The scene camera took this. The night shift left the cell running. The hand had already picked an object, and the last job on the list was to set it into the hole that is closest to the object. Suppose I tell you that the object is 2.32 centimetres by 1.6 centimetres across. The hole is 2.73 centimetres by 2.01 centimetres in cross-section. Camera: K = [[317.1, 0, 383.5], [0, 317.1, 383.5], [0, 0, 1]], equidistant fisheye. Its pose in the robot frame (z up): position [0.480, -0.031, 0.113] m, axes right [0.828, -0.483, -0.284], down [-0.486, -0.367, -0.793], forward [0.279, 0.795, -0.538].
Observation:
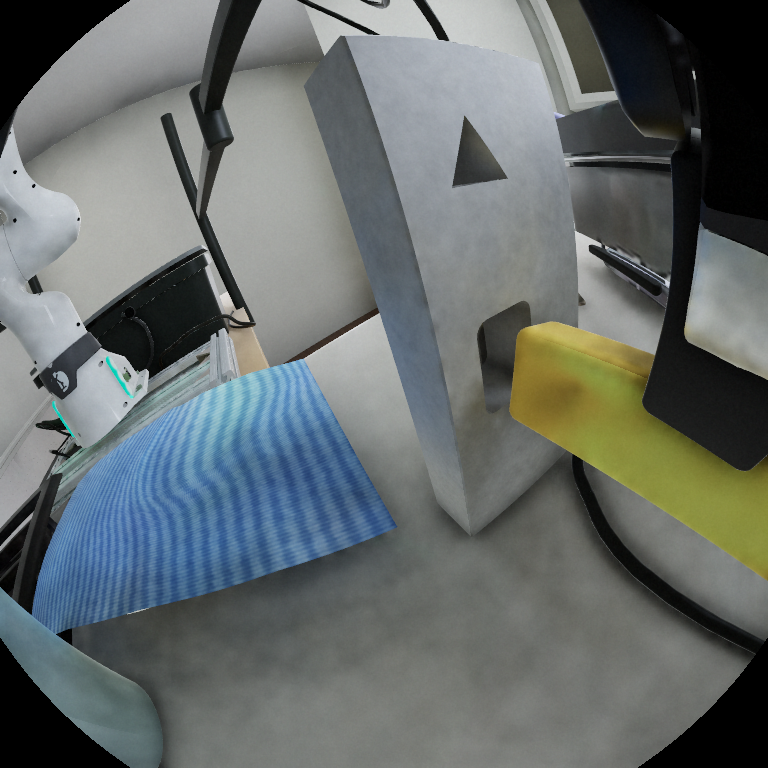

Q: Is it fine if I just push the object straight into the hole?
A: Not yet. Roll the object 14° anticlockwise, as seen from its tail end. Then push it straight in.
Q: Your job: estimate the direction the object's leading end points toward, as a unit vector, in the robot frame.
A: [0.00, 1.00, -0.02]
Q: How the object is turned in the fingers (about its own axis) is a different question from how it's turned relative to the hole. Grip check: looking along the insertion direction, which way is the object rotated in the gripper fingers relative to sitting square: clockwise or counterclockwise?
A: Clockwise
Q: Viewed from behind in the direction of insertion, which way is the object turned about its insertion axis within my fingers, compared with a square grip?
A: Clockwise
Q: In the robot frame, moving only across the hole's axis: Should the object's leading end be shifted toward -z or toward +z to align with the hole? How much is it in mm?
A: 0 mm
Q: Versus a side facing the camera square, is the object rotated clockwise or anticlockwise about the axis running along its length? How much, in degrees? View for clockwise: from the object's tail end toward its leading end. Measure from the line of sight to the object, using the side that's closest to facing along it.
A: anticlockwise, 27°
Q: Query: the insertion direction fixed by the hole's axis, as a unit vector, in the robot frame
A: [0.00, 1.00, 0.00]
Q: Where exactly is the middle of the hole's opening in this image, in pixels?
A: [509, 358]
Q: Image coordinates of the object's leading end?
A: [528, 367]
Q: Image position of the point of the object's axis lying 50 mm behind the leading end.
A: [722, 462]
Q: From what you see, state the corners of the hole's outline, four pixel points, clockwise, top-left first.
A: [474, 326], [529, 295], [533, 382], [486, 419]
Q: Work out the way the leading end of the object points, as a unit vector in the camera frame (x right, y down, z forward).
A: [-0.48, -0.35, 0.80]
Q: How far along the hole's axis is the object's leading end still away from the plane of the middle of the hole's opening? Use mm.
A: 6 mm
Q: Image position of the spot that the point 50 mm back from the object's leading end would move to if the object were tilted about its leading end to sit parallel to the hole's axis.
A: [720, 465]
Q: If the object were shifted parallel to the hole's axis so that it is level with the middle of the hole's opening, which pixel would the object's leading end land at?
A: [509, 358]
